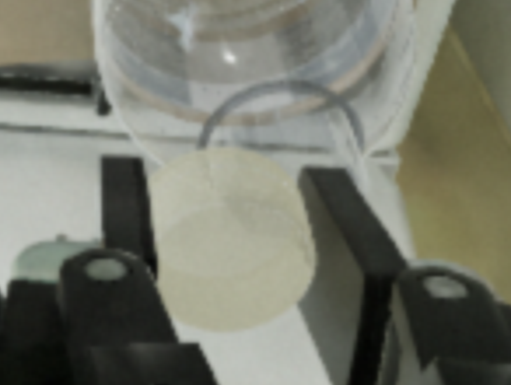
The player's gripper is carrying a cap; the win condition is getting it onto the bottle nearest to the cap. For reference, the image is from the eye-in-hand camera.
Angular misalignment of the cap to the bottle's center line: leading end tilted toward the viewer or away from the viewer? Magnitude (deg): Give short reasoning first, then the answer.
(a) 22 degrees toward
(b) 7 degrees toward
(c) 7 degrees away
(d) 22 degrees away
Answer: If it were straight, the cap would be seen about 44° from end-on
It's seen about 37° from end-on
Its rear end leans 44 - 37 = 7° toward the viewer, so its leading end points away from the viewer
Answer: c

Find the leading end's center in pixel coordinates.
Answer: [218, 218]

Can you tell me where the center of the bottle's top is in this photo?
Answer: [290, 192]

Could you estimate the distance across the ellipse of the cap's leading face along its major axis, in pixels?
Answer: 171

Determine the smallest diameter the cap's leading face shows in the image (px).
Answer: 135

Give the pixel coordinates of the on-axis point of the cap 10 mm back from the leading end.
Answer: [225, 257]

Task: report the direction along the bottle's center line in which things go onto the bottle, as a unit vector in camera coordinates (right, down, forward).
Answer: [0.04, -0.59, 0.80]

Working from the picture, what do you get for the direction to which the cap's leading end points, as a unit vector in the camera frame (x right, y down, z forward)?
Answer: [0.04, -0.49, 0.87]

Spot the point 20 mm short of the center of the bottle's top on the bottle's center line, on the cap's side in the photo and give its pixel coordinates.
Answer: [313, 283]

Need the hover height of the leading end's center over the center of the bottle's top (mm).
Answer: 3.7

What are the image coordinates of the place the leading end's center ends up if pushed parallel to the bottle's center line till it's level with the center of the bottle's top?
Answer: [215, 202]

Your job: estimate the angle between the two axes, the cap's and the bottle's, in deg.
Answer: 7
